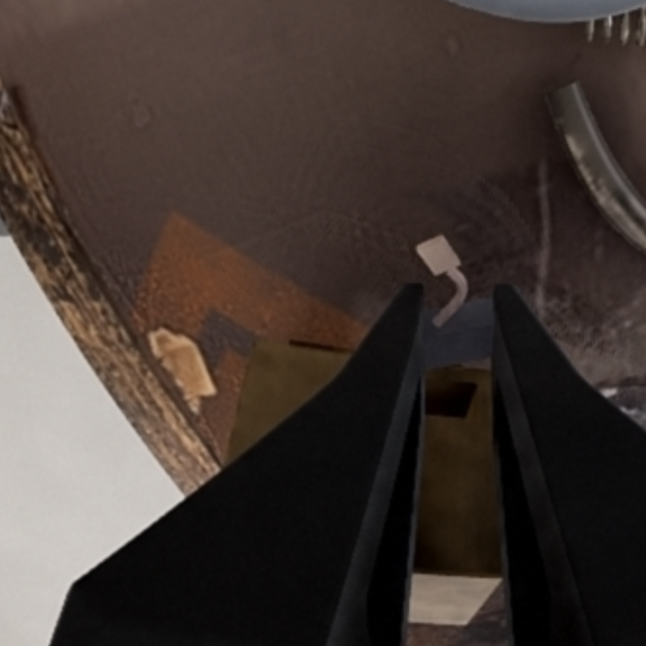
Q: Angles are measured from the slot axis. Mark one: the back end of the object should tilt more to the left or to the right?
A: right

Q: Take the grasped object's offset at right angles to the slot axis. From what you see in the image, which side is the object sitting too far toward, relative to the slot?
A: The right

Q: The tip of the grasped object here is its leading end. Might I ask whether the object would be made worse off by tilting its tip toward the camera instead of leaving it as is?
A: No

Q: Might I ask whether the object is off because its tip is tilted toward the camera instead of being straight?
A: No

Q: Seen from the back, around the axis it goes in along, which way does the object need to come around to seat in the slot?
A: Clockwise

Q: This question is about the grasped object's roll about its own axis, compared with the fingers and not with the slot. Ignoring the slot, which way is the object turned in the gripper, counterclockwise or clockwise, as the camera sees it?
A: It's turned counterclockwise in the gripper.

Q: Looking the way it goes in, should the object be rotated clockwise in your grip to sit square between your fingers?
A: Yes
